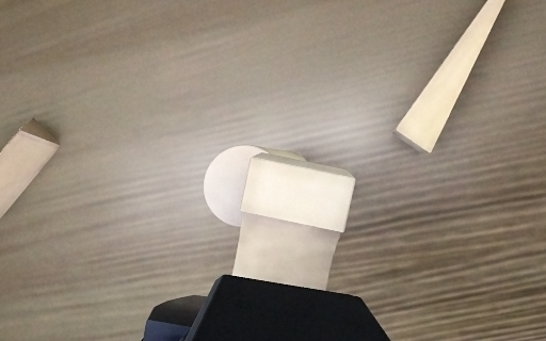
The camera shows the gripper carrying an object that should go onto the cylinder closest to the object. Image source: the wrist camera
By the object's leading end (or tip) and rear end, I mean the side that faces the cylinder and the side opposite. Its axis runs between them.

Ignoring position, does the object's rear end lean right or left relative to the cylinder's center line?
Right

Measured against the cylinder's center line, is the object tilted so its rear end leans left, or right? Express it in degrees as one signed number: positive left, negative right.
-7

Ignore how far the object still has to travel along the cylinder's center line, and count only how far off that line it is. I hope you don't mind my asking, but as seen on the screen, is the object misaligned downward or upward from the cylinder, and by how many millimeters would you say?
Downward, 21 mm

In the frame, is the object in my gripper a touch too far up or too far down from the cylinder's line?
down

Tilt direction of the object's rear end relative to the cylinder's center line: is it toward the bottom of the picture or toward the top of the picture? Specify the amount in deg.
3° down

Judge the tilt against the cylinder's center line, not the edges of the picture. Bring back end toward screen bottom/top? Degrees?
Toward screen top, 3°

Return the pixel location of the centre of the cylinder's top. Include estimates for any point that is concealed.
(243, 186)

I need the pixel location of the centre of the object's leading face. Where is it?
(284, 251)

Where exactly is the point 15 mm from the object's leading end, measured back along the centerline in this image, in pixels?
(282, 263)

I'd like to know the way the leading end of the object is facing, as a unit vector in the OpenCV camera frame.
[0.07, -0.07, 1.00]

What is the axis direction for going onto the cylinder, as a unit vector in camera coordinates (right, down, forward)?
[0.19, -0.03, 0.98]

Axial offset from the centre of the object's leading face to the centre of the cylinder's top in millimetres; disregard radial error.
Can't tell exactly from nearly end-on: about 0 to 13 mm. A side view would help.

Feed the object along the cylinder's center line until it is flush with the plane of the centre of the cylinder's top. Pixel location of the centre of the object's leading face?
(287, 248)
